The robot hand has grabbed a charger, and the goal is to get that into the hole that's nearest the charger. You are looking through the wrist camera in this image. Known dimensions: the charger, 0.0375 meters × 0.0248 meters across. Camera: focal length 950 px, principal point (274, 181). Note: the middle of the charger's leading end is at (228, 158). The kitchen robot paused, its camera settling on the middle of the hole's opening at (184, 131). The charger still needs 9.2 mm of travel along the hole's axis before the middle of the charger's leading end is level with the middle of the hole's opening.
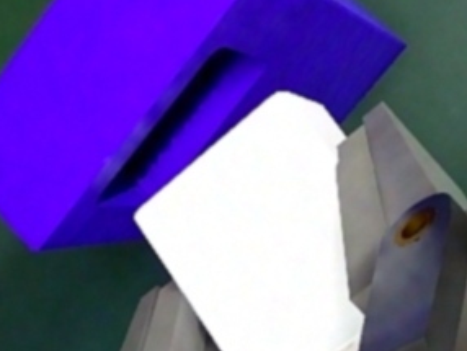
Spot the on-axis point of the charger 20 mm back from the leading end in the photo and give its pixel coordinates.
(288, 243)

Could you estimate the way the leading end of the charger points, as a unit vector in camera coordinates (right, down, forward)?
[-0.56, -0.79, 0.25]

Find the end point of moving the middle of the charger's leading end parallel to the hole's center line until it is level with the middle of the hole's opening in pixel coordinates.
(196, 126)

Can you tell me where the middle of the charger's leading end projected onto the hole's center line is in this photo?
(217, 164)

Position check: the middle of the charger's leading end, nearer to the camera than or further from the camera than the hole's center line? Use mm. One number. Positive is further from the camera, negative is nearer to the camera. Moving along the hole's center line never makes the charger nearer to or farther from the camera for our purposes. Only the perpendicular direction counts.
2.6

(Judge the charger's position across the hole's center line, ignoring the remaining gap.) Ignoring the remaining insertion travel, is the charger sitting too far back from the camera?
Yes.

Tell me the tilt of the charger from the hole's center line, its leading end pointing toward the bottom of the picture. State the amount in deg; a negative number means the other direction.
-10

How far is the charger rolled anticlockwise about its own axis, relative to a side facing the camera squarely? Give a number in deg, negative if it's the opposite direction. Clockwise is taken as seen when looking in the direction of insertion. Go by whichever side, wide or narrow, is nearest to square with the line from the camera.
17

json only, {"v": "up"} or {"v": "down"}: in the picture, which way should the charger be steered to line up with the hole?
{"v": "down"}

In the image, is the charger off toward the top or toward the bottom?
Top

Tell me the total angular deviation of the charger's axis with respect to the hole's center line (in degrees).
10 degrees
